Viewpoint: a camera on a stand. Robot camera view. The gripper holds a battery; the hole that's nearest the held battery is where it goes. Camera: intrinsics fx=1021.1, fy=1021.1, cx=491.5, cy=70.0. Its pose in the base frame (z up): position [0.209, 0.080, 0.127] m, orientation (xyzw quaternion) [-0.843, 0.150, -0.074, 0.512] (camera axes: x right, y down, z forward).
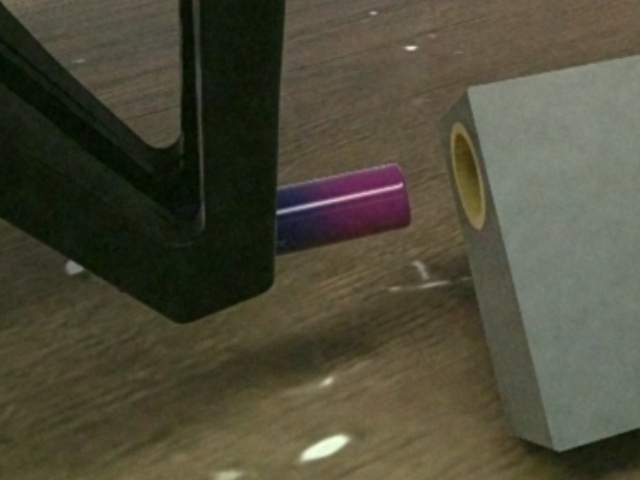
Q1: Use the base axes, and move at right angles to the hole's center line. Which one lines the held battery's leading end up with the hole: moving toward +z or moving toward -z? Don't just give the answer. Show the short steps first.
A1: Move toward the bottom of the picture ≈ -0.8 mm, along [0.00, -0.57, -0.82]
Move away from the viewer ≈ -2.6 mm, along [0.00, 0.82, -0.57]
z: -0.8 × -0.82 + -2.6 × -0.57 = 2.1 mm
Final answer: +z

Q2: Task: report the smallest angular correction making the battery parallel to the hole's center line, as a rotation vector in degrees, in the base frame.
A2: [0, 1, 1]

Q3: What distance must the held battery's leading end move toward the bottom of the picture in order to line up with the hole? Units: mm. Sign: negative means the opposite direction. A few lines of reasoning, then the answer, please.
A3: Leading end at [405, 194], hole at [467, 175]
Gap along the axis ≈ 9.7 mm
Pushed straight in, it lands at [464, 181]
Its miss has a component of 5.2 px toward the bottom of the picture
Scale that way ≈ 6.41 px/mm
Offset = 5.2 / 6.41 = 0.8 mm
Final answer: -0.8
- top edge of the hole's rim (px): [458, 133]
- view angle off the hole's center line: 76°
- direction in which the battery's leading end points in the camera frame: [0.95, -0.18, 0.25]
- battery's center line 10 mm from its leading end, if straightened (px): [341, 208]
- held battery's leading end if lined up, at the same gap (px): [407, 188]
